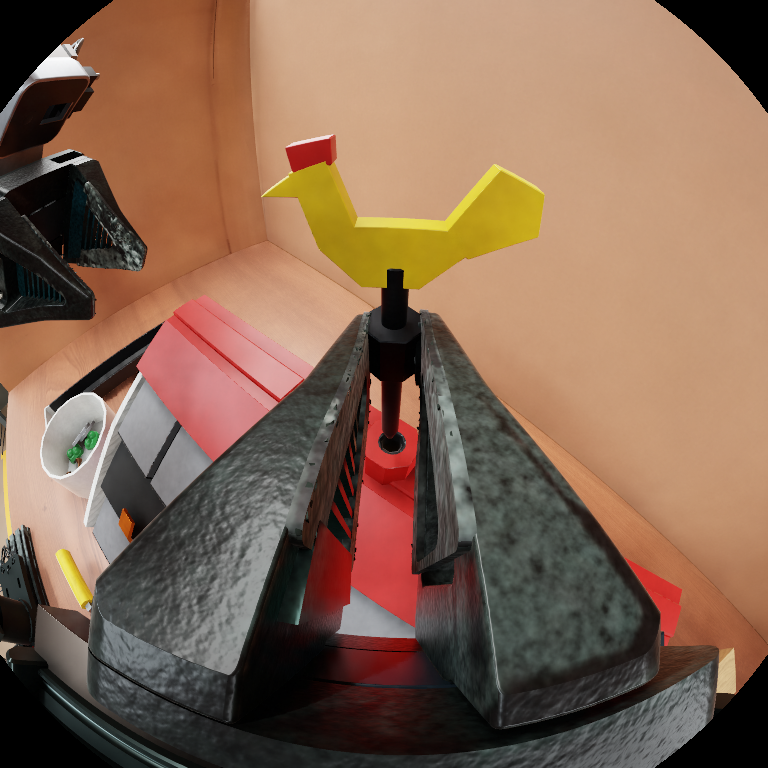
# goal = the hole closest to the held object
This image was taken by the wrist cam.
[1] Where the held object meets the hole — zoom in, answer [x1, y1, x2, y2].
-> [330, 370, 450, 490]
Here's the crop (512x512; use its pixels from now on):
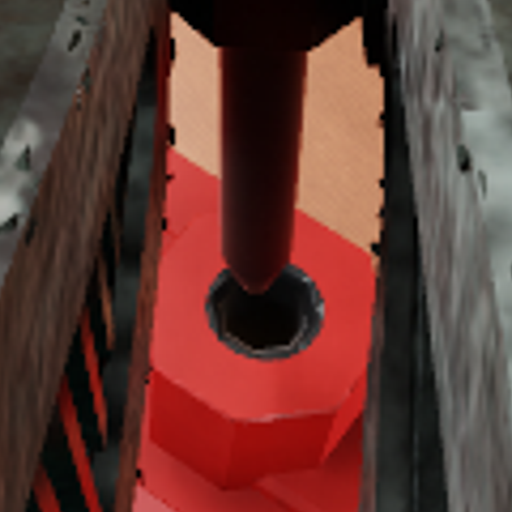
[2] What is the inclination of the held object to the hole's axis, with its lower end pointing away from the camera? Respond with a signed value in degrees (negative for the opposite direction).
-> +1
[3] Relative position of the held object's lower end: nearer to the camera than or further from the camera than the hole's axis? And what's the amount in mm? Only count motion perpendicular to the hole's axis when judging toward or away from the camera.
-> 2 mm nearer
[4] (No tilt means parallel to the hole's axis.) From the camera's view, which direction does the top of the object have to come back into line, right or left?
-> Right
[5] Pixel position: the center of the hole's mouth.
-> [264, 307]
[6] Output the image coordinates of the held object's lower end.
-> [255, 281]
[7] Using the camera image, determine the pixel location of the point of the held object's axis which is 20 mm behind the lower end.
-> [260, 148]
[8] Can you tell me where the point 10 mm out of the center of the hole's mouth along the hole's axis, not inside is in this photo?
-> [275, 252]
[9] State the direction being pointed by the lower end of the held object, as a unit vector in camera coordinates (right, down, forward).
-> [0.00, 0.62, 0.78]
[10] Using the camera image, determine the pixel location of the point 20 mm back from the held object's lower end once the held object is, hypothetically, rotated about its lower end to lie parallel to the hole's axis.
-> [277, 147]
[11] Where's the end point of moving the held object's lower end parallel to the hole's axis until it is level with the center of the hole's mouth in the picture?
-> [247, 324]
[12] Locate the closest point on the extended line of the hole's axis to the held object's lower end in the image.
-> [273, 264]
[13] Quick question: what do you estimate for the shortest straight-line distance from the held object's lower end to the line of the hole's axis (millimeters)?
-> 2
